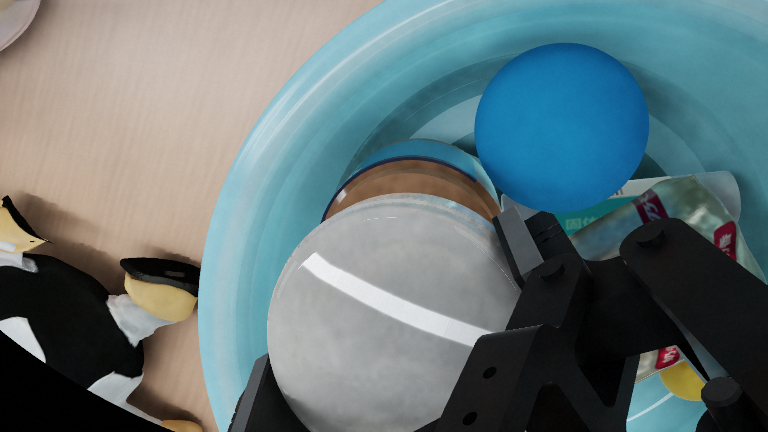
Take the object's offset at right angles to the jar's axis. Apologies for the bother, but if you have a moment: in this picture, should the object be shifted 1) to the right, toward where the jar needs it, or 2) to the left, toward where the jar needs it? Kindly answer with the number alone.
2

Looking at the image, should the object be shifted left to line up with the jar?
Yes

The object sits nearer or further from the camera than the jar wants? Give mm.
Further, 2.5 mm.

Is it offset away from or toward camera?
Away

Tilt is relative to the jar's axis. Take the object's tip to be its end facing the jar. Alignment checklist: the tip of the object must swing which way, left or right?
left

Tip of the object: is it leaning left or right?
Right.

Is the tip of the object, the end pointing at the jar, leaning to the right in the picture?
Yes

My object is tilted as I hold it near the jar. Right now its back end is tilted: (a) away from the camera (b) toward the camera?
b
